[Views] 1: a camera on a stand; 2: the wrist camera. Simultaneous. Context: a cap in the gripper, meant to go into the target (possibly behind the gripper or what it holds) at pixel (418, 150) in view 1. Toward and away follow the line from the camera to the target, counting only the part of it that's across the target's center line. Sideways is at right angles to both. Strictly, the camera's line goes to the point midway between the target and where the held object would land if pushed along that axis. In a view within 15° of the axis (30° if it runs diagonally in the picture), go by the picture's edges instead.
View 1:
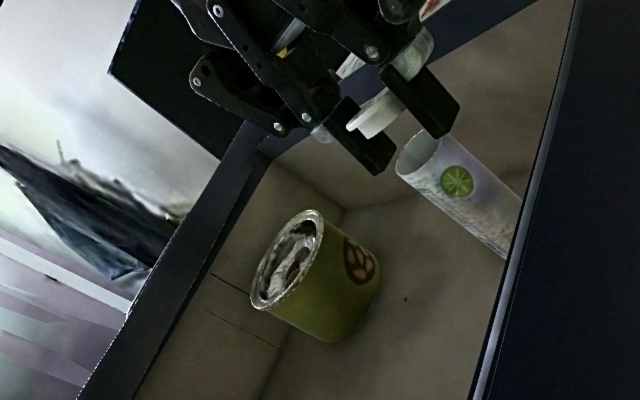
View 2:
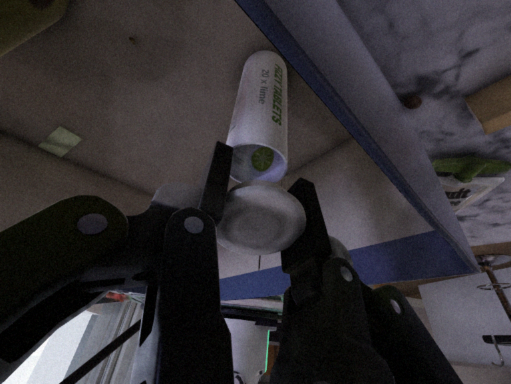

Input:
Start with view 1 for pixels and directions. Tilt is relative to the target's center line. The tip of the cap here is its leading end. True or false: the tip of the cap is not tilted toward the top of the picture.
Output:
True
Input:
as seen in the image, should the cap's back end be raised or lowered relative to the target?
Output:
it should be lowered.
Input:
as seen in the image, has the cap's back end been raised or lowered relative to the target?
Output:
it's been raised.
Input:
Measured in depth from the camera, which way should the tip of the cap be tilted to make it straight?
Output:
Away from the camera
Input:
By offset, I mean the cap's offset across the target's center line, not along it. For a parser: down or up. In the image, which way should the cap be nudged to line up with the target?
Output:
down
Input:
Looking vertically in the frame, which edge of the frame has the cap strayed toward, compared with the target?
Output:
The top edge
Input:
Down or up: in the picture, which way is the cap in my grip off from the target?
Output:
up
